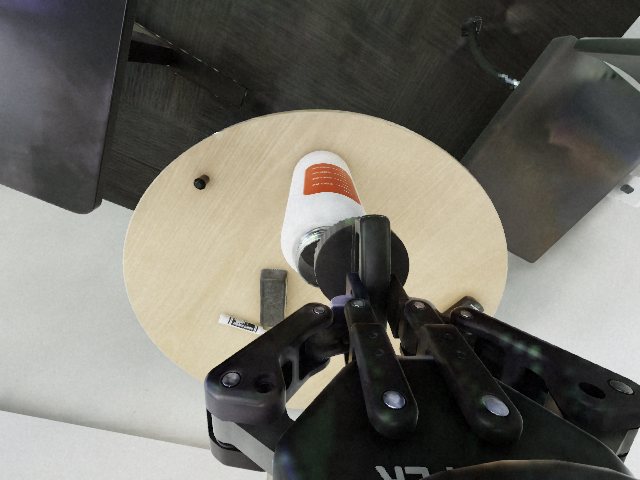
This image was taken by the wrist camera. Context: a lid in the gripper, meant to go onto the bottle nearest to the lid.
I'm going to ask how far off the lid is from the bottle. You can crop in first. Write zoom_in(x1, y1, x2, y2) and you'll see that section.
zoom_in(200, 150, 430, 380)
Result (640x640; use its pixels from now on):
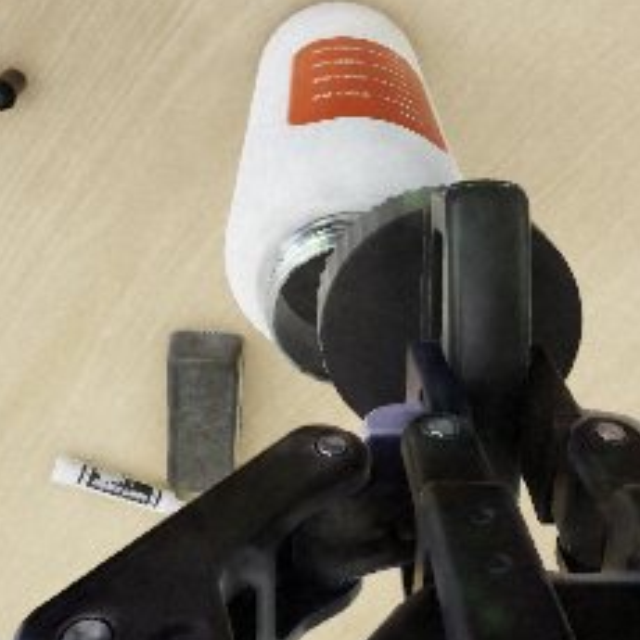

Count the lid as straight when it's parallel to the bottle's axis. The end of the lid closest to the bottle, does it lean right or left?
It leans left.

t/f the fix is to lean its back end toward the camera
false

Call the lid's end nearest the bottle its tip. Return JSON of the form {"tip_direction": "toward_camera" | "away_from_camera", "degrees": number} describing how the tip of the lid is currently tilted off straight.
{"tip_direction": "away_from_camera", "degrees": 14}

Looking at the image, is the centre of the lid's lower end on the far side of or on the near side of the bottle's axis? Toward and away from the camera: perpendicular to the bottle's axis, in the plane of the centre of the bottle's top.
near side

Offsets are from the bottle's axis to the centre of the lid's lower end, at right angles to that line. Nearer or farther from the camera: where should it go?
farther

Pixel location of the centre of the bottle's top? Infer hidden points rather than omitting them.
x=358, y=319

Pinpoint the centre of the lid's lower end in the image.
x=438, y=303

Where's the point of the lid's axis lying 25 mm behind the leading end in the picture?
x=454, y=338

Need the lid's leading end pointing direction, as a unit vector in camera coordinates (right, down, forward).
[-0.02, -0.29, 0.96]

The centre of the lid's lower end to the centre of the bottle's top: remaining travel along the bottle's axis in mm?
18 mm

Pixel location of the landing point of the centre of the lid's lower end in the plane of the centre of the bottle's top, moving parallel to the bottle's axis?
x=430, y=269

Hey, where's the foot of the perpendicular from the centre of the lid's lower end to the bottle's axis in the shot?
x=361, y=355
